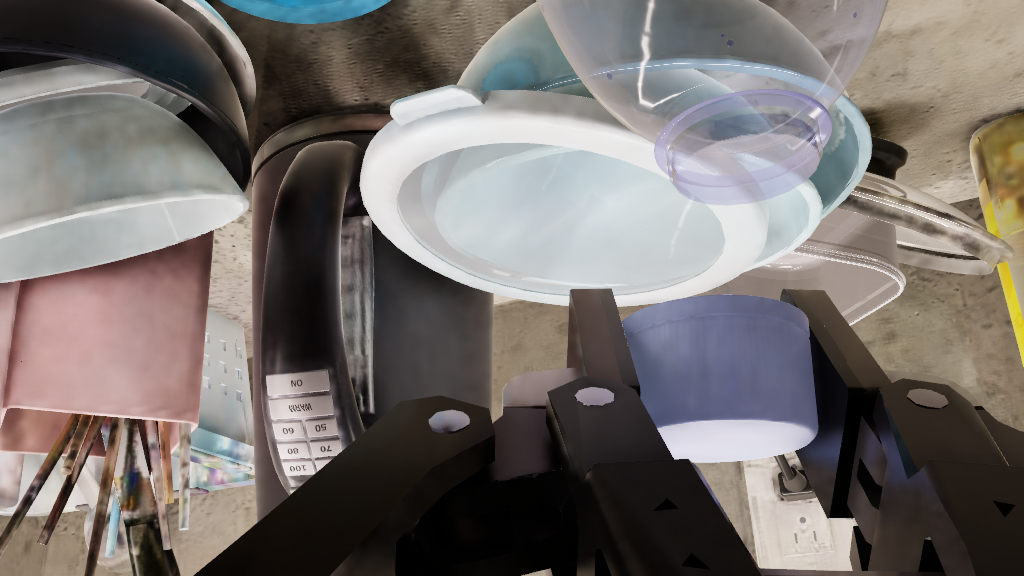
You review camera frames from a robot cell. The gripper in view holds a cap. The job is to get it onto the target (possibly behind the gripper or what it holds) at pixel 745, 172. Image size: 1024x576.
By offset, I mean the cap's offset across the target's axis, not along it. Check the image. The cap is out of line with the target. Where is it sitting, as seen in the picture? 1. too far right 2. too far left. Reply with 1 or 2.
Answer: 2

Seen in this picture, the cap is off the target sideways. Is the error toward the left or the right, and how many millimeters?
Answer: Toward the left, 9 mm

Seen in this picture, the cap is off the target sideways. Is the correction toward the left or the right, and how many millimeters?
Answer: Toward the right, 9 mm

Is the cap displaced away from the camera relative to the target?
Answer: No

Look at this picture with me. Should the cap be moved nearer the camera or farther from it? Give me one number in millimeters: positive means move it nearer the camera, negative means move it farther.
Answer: -5 mm

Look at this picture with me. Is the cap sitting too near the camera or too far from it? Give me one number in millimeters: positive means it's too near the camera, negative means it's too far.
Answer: +5 mm

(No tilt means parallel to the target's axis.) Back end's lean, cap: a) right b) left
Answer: b
